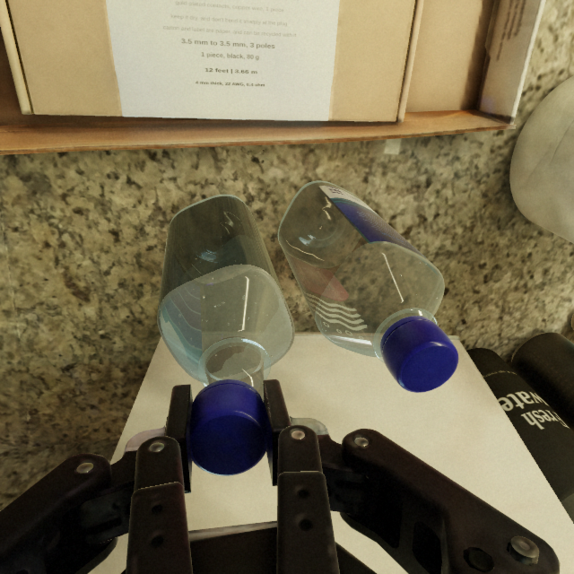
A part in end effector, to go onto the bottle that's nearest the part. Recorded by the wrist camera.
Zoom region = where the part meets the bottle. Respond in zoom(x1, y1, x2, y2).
zoom(160, 350, 290, 480)
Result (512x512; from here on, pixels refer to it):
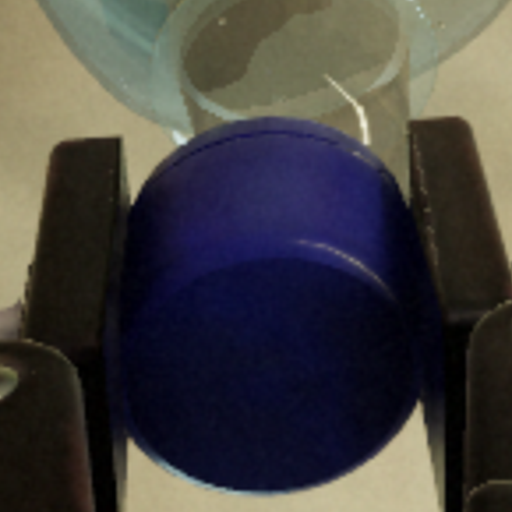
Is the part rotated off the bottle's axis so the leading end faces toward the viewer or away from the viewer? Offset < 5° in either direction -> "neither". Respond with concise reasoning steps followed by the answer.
Leading end at [268, 233]
20 mm back along its center line: [270, 365]
If it were straight, that would be at [285, 393]
The difference has a component of 26.9 px toward the viewer
At about 7.53 px/mm, that's 26.9 / 7.53 = 3.6 mm
Its back end leans asin(3.6 / 20) = 10° that way, so its leading end points away from the viewer
Answer: Away
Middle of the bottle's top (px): [311, 186]
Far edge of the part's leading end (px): [282, 349]
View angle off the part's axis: 35°
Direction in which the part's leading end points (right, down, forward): [-0.14, -0.33, 0.93]
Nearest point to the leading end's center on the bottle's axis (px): [317, 228]
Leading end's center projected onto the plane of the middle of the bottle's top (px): [264, 191]
